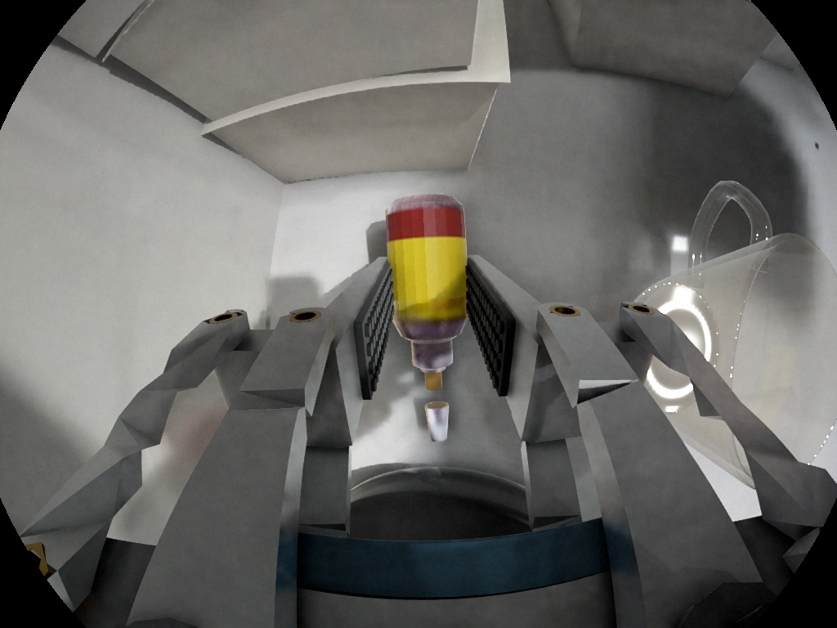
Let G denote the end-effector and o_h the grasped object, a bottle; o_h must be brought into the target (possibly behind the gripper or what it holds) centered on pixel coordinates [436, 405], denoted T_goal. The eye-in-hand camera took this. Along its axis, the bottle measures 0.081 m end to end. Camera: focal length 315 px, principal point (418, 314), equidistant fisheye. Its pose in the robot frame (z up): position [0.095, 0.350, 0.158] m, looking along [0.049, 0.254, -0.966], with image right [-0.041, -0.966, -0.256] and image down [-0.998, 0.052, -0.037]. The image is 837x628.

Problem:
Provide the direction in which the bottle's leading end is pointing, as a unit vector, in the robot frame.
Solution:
[-0.98, 0.04, -0.19]

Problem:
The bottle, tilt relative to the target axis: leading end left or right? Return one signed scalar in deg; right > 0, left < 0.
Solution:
-0.7

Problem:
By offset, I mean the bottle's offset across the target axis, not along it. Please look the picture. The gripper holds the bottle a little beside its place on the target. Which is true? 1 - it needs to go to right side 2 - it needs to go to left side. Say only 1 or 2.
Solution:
1

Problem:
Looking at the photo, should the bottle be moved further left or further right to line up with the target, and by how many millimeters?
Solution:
Further right, 1 mm

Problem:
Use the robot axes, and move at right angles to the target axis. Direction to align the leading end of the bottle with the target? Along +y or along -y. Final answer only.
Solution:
-y

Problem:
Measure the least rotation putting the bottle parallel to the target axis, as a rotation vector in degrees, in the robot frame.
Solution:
[0, 6, 2]

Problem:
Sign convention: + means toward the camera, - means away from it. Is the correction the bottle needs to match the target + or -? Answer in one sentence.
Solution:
The correction is +.

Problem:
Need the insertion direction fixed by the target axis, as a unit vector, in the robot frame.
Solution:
[-1.00, 0.00, -0.09]

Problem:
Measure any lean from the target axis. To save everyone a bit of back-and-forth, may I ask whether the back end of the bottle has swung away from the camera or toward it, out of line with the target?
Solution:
Toward

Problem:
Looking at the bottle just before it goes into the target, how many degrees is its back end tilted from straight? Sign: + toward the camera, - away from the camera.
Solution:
+6.6°
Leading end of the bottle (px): (433, 387)
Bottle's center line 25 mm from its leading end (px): (431, 332)
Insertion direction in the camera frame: [0.06, 1.00, 0.03]
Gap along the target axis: 8 mm
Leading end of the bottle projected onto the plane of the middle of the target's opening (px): (434, 403)
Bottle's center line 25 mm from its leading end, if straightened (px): (430, 331)
